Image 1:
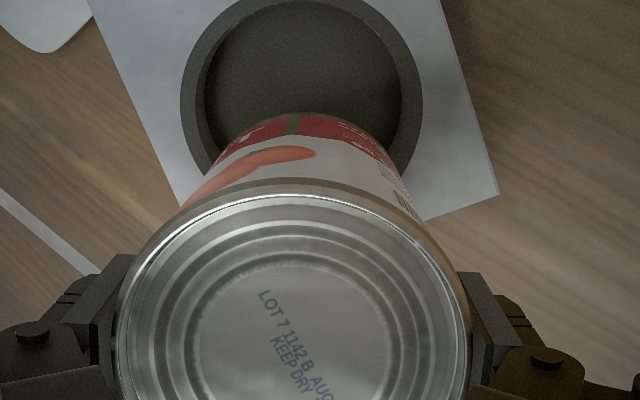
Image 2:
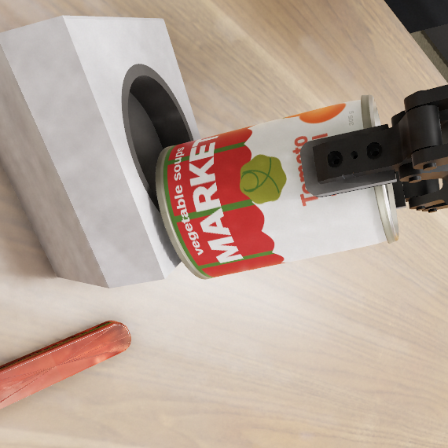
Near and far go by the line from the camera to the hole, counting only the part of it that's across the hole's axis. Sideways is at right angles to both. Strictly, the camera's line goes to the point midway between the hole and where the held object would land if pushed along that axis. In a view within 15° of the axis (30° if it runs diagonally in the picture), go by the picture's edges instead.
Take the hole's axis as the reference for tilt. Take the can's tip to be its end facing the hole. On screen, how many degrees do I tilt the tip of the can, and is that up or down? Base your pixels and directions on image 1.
2°, up

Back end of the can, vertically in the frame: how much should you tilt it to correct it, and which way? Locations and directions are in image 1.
2°, down

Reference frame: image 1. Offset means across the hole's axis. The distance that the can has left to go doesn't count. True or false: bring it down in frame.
False

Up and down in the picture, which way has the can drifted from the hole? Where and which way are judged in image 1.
Down

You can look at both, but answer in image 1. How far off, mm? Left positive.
-1.0 mm

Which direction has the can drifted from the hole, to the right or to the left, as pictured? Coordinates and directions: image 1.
It has drifted to the right.
